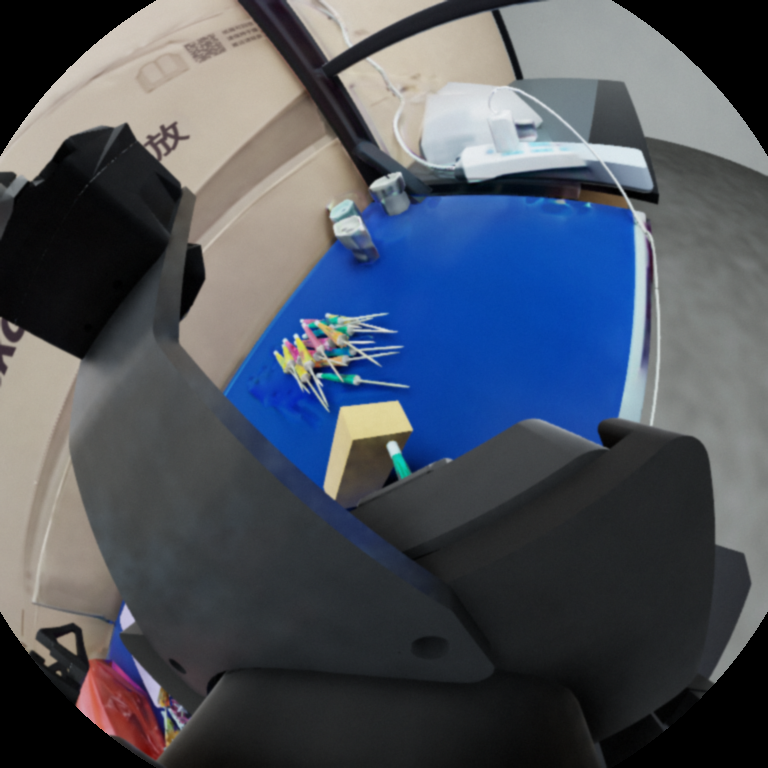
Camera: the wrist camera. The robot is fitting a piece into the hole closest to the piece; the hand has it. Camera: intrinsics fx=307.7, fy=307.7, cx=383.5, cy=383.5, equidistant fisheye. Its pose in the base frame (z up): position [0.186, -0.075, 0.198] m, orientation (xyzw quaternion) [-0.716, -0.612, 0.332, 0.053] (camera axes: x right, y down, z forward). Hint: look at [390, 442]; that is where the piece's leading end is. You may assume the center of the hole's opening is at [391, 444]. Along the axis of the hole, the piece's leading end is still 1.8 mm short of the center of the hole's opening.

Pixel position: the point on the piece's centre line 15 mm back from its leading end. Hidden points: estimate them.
[401, 468]
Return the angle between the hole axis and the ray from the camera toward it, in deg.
62.3°
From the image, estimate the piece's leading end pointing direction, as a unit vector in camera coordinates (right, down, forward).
[-0.32, -0.67, 0.67]
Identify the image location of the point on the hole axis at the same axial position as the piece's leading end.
[392, 447]
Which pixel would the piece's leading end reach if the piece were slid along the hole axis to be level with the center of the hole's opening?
[389, 439]
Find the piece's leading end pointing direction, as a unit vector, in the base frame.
[-0.93, -0.35, -0.06]
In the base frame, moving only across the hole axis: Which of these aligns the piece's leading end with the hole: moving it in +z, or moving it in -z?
-z
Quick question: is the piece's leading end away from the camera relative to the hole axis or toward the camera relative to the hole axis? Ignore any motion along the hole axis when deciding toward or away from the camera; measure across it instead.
toward
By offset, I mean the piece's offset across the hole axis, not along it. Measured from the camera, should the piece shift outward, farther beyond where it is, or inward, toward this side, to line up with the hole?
Outward
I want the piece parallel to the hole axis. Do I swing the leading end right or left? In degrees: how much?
left, 0.6°
